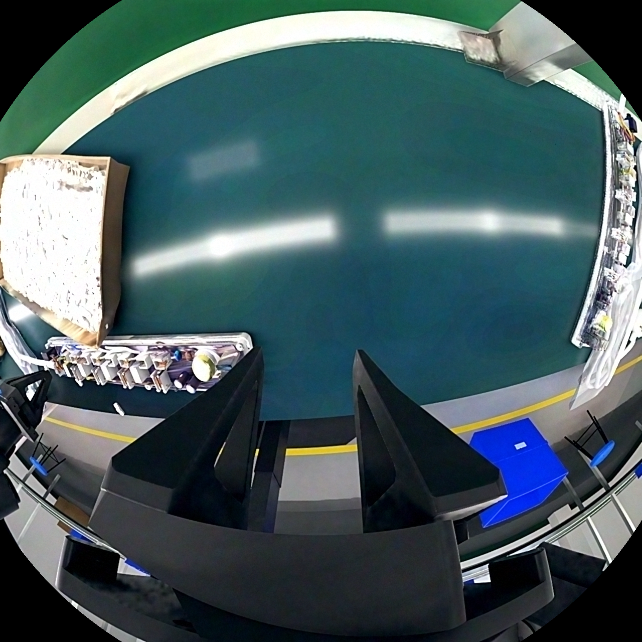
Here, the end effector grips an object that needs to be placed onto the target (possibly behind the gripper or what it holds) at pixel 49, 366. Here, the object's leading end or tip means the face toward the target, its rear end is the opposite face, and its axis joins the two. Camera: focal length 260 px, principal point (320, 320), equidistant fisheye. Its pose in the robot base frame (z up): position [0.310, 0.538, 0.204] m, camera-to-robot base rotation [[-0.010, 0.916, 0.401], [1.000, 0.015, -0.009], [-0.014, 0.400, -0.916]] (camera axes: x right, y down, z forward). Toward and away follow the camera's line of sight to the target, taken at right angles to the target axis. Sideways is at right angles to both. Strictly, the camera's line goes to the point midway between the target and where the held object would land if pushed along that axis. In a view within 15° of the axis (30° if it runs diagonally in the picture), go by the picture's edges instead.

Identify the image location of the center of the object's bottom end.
(48, 369)
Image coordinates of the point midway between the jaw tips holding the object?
(49, 373)
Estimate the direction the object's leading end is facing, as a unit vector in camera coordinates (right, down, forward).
[0.02, -0.38, 0.92]
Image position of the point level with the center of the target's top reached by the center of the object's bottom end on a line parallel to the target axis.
(50, 368)
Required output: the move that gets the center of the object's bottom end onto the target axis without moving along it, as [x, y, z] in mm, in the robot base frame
[-3.5, 1.7, 0.0]
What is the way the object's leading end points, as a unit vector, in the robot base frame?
[0.02, 0.01, -1.00]
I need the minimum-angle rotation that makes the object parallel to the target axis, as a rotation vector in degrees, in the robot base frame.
[0, 1, 0]
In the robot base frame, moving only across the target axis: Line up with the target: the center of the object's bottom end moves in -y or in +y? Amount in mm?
Hard to tell from this view: probably between 4.0 mm -y and 11.0 mm +y. A closer look or another angle would help.
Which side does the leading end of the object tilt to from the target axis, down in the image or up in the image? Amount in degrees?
1° down
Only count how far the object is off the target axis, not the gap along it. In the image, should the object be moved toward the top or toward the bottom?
Top
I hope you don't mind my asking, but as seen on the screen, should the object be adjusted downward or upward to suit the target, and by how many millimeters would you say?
Upward, 2.7 mm
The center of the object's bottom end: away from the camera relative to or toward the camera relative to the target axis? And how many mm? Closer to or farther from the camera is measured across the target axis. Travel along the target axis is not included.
Unclear from this view: somewhere between 10.0 mm toward and 9.0 mm away. I'd look again from closer, or from another side.
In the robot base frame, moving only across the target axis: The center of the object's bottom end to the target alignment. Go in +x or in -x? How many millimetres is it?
3.5 mm -x
